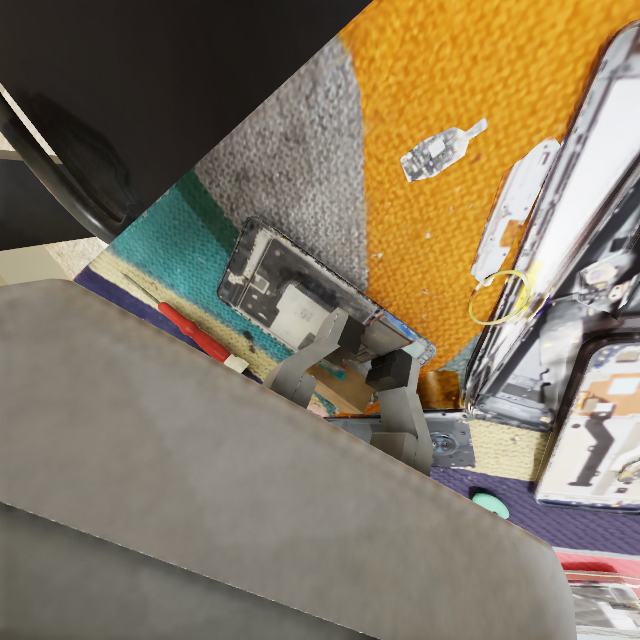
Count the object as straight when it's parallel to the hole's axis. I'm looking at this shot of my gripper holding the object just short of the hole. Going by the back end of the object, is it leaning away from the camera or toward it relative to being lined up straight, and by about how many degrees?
Away from the camera, 9°
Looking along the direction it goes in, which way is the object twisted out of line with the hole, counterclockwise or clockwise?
It's twisted 7° counterclockwise out of line.
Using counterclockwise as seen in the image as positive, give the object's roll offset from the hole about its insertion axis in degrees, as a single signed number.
7
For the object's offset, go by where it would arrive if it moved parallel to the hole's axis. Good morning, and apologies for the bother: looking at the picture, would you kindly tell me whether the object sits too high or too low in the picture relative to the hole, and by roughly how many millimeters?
Too high, by 2.9 mm
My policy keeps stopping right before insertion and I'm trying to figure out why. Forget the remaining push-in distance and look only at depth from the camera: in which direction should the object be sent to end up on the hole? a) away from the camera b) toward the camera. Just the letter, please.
a
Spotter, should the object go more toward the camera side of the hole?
No
